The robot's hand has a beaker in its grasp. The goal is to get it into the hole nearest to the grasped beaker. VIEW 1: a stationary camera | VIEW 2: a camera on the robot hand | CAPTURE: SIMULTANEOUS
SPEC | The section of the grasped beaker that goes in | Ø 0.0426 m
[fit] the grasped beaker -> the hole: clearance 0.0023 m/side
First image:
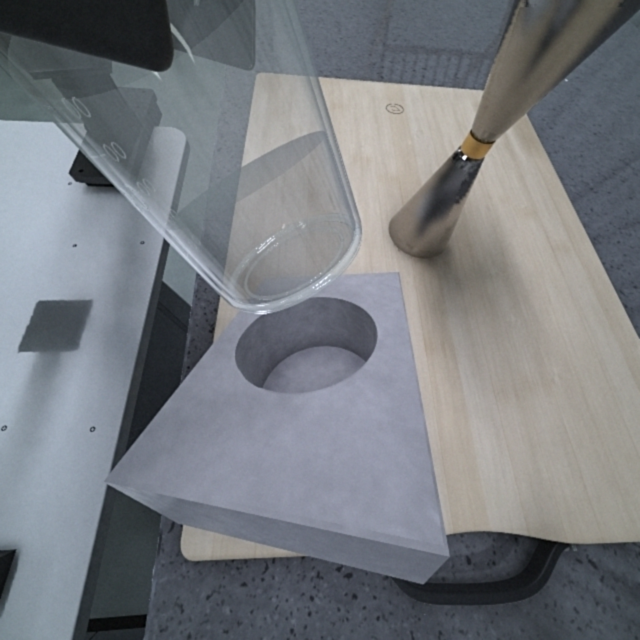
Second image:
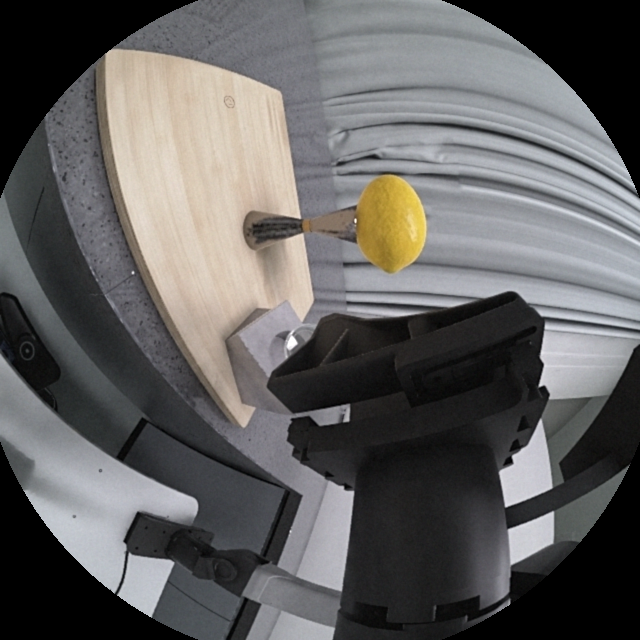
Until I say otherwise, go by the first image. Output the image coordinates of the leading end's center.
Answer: [293, 262]
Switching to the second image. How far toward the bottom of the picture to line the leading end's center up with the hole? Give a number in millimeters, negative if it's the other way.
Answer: +3.2
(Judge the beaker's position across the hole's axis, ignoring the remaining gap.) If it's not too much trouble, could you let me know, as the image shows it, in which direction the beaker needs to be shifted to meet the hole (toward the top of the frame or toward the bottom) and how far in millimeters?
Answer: Toward the bottom of the frame, 3.2 mm
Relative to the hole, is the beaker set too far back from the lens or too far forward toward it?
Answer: Too far forward toward the lens, 1.5 mm.
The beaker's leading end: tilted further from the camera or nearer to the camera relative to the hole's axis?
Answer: further
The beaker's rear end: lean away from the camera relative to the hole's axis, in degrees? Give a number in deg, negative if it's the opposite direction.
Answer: -7
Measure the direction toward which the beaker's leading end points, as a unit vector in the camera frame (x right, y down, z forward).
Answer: [-0.61, -0.04, 0.79]
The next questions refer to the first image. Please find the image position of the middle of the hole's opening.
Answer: [305, 333]
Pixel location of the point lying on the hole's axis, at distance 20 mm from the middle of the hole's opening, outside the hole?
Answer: [292, 280]
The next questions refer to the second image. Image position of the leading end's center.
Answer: [304, 347]
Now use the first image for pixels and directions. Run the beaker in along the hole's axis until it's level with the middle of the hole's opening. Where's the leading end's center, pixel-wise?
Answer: [307, 327]
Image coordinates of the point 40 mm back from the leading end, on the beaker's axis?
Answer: [184, 77]
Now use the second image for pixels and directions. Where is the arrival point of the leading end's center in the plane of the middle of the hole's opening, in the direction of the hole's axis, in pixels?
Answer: [288, 351]
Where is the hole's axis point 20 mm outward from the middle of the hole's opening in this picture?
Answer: [303, 351]
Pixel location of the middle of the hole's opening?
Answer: [290, 354]
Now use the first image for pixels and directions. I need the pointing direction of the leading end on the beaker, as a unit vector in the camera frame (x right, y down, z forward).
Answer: [0.39, 0.64, 0.67]
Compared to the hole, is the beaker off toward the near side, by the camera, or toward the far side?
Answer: Toward the far side, 3.3 mm.
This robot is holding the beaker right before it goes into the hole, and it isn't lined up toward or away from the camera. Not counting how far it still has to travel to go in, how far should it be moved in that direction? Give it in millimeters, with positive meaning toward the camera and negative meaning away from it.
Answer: +3.3 mm
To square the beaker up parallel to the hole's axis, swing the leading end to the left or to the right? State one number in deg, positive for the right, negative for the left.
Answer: -17
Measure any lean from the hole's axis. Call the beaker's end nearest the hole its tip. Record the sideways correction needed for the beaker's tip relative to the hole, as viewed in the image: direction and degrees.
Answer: Left, 17°
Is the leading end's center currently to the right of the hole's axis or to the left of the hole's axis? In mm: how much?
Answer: right, 1.3 mm
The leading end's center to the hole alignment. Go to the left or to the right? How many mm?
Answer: left, 1.3 mm
